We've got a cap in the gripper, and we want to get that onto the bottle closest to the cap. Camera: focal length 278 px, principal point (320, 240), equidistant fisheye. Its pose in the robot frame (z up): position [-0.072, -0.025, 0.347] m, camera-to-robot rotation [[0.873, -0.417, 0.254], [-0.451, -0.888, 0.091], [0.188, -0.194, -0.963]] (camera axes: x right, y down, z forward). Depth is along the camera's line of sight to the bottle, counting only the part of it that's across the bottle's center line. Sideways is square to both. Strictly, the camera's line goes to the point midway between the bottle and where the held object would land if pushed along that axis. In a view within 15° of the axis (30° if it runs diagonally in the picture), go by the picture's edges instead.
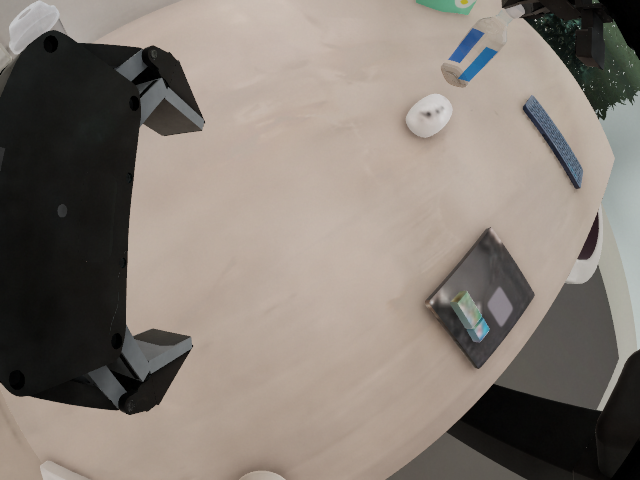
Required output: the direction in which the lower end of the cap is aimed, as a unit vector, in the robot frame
[0.11, 0.24, -0.96]

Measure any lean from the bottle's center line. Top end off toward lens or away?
toward

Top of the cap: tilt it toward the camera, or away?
Away

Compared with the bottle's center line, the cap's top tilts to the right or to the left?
Right

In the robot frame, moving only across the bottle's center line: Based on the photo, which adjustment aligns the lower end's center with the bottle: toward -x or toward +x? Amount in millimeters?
Unclear from this view: probably between 14.0 mm -x and 3.0 mm +x. I'd look again from closer, or from another side.

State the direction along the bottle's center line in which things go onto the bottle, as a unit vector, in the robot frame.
[0.00, 0.00, -1.00]

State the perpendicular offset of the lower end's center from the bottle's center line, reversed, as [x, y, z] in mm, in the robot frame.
[-1.3, 0.9, 0.0]

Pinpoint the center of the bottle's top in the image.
(506, 14)

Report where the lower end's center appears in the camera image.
(510, 12)

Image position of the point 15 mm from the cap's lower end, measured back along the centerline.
(515, 8)

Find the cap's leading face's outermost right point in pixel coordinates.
(515, 18)

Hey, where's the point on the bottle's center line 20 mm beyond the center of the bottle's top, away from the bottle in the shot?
(513, 7)

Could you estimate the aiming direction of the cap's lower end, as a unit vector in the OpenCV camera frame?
[-0.19, -0.07, 0.98]

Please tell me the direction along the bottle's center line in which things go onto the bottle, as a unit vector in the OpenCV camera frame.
[-0.19, 0.19, 0.96]

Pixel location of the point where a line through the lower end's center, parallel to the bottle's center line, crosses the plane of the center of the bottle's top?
(507, 15)
